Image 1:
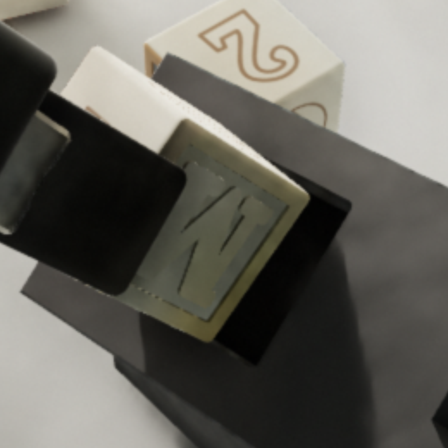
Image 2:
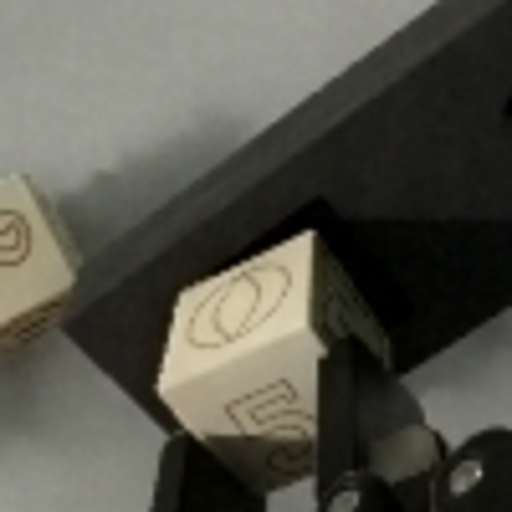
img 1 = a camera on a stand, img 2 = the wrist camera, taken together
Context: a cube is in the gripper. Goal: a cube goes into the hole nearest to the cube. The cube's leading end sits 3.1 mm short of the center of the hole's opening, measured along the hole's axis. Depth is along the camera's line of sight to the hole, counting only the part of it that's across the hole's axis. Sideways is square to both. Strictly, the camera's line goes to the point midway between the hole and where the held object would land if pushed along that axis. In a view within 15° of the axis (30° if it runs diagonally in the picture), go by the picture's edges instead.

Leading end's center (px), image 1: (216, 231)
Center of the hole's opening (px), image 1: (240, 249)
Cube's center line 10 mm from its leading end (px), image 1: (174, 208)
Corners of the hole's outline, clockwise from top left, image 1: (228, 138), (354, 203), (253, 370), (132, 293)
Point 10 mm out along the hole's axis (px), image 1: (204, 226)
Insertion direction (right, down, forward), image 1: [0.44, 0.31, 0.84]
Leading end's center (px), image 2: (285, 316)
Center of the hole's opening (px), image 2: (303, 299)
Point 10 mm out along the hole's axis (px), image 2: (304, 325)
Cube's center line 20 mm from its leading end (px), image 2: (279, 381)
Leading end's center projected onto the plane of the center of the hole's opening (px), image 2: (285, 308)
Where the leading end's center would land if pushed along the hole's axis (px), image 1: (227, 238)

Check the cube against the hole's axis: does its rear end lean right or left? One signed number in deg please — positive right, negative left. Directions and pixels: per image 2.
-3

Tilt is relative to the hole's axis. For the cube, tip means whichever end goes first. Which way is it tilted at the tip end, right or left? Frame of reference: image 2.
right

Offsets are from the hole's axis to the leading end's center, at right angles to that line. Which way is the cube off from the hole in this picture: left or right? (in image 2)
left

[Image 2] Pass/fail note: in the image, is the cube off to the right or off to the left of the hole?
Off to the left

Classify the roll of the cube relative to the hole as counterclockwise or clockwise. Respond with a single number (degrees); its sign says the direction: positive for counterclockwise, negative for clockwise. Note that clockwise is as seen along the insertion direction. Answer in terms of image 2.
-8

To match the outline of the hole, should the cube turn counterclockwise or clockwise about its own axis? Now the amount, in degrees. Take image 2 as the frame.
8° counterclockwise

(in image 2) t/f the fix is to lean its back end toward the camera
true

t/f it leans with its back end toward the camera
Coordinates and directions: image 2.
false

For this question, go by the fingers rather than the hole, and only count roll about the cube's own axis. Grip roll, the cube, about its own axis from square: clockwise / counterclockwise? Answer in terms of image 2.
Clockwise

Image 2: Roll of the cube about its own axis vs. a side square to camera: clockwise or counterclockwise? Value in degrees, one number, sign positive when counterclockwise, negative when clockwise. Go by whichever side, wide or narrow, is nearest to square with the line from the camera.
+35

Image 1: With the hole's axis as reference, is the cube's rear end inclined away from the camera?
Yes

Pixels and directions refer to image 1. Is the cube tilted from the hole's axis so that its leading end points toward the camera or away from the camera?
Toward

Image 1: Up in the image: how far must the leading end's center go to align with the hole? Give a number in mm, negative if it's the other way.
-0.4
